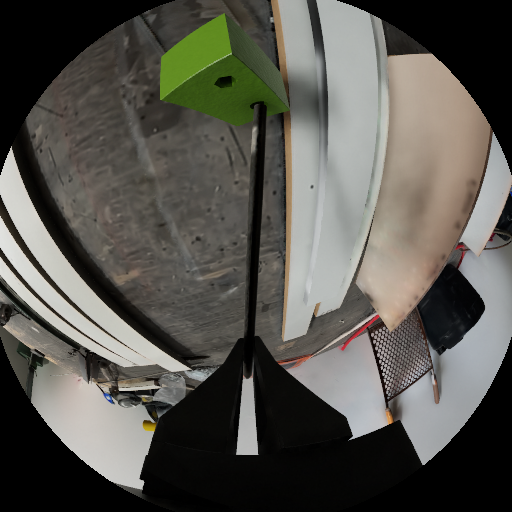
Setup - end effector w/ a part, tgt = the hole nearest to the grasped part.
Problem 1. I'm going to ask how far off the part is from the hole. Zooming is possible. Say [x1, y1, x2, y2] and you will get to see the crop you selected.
[220, 80, 320, 180]
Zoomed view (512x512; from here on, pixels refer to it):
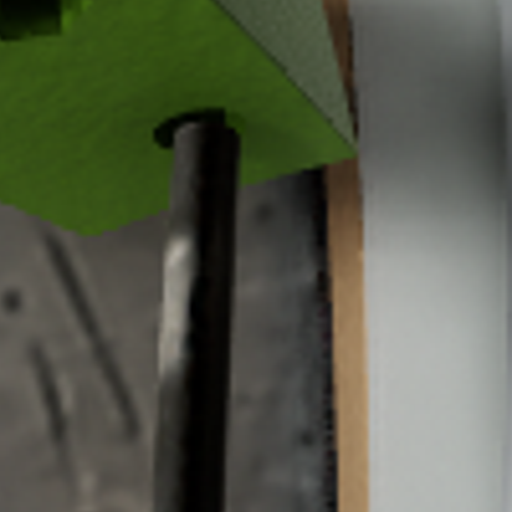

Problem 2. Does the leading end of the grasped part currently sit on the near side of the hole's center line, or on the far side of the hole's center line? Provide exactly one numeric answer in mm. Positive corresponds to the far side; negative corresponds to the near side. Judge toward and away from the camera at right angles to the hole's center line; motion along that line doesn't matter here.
-4.2

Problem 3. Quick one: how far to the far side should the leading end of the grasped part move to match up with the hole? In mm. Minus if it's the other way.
4.2

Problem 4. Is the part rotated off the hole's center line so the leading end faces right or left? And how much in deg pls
right, 10 degrees

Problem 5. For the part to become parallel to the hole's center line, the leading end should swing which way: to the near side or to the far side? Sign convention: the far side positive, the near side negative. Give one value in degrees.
-7

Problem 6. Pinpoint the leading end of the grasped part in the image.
(207, 138)

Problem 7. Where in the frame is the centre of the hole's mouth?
(200, 130)

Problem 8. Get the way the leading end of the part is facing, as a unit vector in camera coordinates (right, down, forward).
[0.05, -0.98, -0.19]

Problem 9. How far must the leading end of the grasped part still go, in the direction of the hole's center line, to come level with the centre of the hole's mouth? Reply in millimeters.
3.5 mm

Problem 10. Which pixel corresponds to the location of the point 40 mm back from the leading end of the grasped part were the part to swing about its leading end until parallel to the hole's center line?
(266, 489)
